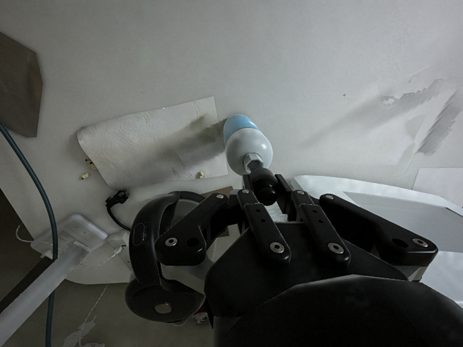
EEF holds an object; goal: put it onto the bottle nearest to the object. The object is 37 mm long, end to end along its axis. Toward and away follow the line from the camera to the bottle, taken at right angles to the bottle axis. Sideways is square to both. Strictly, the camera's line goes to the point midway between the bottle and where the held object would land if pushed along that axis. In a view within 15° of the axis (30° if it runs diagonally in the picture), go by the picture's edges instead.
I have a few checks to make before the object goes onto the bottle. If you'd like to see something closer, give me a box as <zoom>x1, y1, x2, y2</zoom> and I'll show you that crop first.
<zoom>230, 120, 330, 220</zoom>
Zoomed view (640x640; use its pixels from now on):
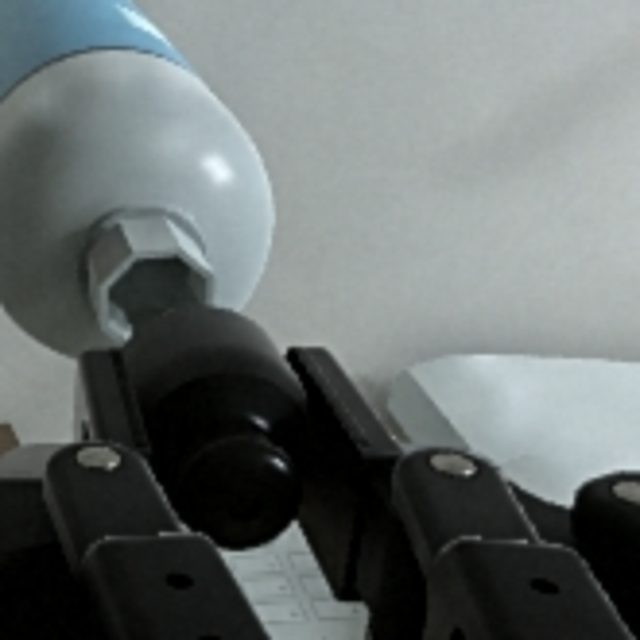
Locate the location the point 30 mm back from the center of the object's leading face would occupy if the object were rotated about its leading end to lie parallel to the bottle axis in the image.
(243, 495)
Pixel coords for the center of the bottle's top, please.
(157, 303)
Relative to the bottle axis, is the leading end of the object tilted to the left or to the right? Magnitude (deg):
Right, 1°
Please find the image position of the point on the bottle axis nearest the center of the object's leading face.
(197, 393)
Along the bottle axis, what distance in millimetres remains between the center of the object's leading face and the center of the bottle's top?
33.4 mm
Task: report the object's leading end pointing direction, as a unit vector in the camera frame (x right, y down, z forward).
[-0.02, -0.39, 0.92]
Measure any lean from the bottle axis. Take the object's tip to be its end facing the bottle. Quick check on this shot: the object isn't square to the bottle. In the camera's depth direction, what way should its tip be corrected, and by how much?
Toward the camera, 5°
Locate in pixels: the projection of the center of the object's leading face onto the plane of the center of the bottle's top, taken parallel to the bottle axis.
(154, 296)
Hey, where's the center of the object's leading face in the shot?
(194, 385)
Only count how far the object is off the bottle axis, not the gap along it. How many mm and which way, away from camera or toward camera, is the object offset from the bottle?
1.6 mm toward the camera.
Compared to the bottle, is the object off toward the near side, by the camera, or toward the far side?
Toward the near side, 1.6 mm.
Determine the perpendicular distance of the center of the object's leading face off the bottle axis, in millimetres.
1.6 mm
